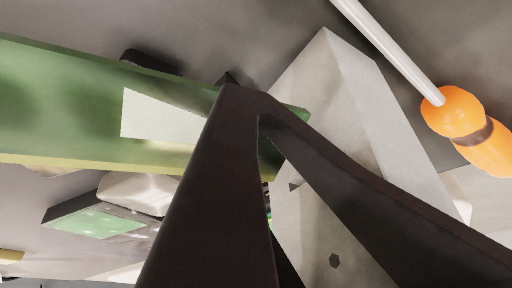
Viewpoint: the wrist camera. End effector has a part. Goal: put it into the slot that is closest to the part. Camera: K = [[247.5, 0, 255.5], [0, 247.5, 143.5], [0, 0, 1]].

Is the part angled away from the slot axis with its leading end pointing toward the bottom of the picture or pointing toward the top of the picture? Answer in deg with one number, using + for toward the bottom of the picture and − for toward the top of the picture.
-8

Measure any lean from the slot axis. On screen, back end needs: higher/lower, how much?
Higher, 8°

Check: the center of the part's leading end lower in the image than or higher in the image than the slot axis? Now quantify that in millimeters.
5.3 mm higher

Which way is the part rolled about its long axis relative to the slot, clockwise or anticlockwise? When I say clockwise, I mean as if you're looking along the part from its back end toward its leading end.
anticlockwise

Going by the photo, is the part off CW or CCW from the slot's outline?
It's off 20° CCW.

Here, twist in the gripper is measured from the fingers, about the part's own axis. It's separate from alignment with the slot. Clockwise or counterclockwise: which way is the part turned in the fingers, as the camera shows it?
counterclockwise
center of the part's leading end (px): (288, 147)
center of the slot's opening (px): (314, 171)
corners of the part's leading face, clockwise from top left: (306, 108), (311, 114), (273, 182), (269, 174)
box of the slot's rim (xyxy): [288, 145, 346, 192]
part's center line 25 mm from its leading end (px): (222, 137)
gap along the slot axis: 14.6 mm
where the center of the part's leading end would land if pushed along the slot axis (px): (318, 158)
